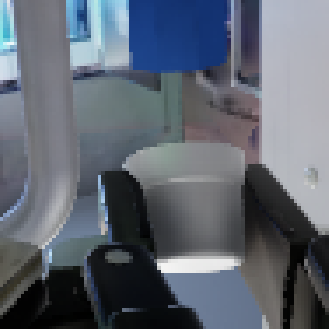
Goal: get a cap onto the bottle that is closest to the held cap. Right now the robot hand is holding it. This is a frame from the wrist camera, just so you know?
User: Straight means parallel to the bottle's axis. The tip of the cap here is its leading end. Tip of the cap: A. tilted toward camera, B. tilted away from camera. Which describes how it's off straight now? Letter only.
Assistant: B
